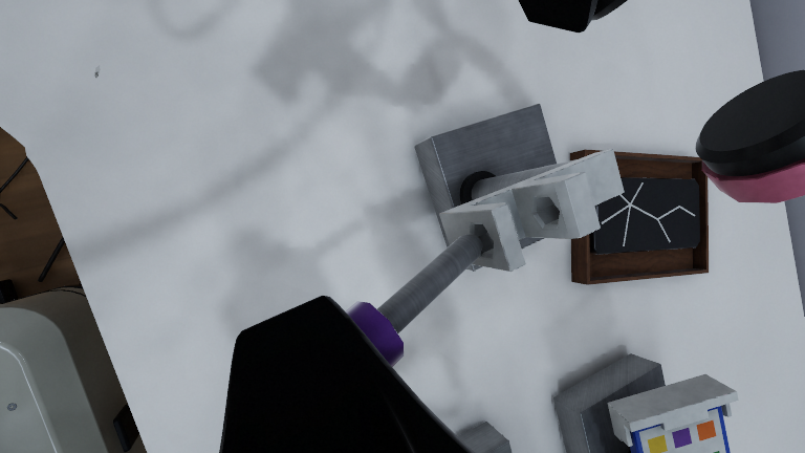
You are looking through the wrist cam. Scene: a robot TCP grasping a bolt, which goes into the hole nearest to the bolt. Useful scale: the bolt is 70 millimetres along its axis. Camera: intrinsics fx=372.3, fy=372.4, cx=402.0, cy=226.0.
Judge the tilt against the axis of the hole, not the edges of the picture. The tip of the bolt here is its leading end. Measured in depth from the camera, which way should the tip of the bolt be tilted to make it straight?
Toward the camera
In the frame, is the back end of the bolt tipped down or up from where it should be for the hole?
down
